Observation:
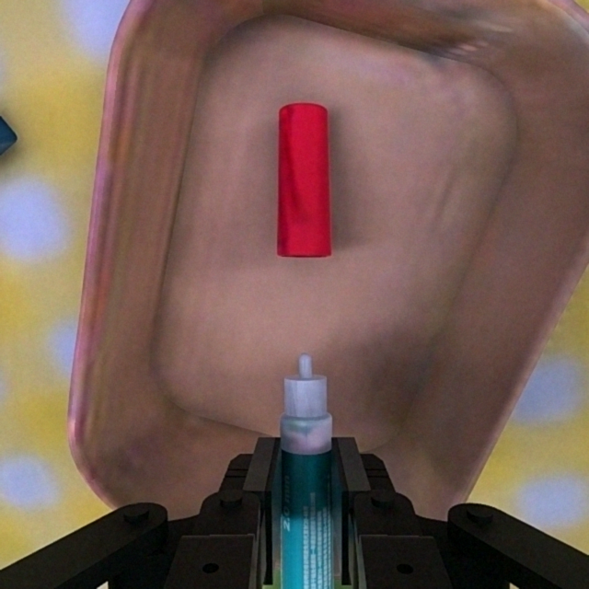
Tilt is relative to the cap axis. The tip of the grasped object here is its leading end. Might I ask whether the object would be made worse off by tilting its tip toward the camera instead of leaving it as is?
No
